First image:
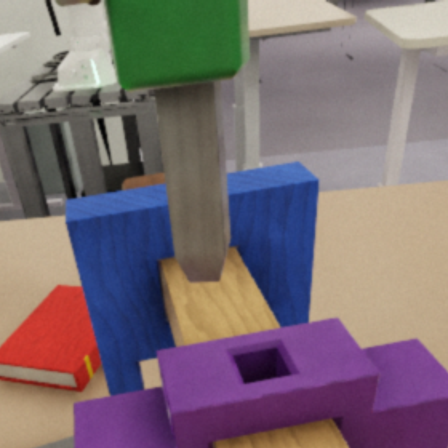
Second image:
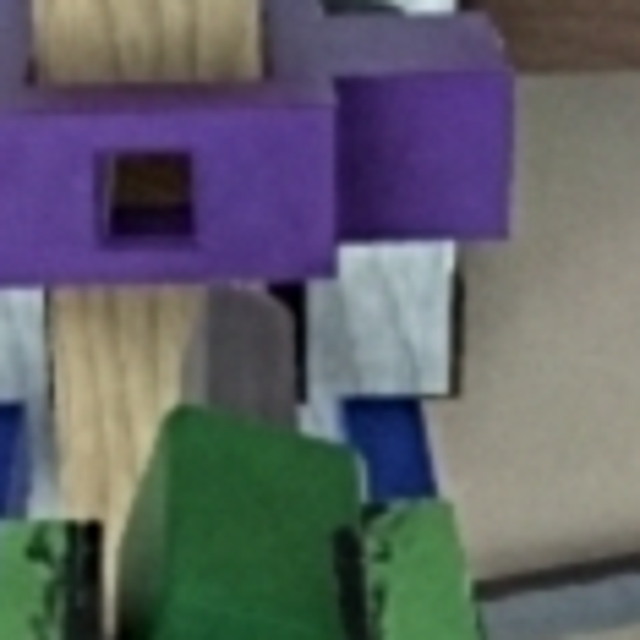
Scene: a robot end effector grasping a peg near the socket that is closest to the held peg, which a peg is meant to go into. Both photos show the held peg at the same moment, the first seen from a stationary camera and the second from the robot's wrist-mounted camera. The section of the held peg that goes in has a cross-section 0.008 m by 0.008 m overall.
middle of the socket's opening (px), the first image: [261, 361]
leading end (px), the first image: [206, 277]
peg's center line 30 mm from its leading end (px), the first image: [186, 64]
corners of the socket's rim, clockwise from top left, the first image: [229, 350], [278, 341], [295, 372], [242, 382]
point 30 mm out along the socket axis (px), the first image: [261, 194]
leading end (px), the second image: [235, 309]
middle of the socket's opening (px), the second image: [148, 199]
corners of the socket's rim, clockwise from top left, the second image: [97, 154], [196, 151], [199, 243], [102, 245]
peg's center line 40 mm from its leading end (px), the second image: [240, 590]
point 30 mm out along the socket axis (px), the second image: [139, 330]
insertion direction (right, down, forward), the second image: [-0.02, -0.38, 0.92]
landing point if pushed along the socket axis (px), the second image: [233, 241]
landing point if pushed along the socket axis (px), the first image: [212, 354]

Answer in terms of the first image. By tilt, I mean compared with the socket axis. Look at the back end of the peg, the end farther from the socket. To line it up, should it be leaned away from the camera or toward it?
Toward it

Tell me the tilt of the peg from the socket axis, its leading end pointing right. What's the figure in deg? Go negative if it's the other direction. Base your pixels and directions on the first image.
1.4

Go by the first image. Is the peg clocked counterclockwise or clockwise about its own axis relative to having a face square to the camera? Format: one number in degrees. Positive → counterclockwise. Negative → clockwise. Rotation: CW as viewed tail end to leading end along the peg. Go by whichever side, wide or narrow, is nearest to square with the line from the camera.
-9.6

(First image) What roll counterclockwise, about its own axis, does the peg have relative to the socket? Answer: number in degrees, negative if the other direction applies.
-18.8

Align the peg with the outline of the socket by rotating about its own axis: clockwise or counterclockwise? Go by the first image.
counterclockwise

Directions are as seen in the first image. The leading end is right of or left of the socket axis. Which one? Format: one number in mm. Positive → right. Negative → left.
-8.8

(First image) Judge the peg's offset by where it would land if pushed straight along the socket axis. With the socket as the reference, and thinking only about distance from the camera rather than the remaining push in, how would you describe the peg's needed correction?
Closer to the camera

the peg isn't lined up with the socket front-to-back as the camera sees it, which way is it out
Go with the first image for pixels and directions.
back, away from the camera

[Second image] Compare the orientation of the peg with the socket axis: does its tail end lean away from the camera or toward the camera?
away
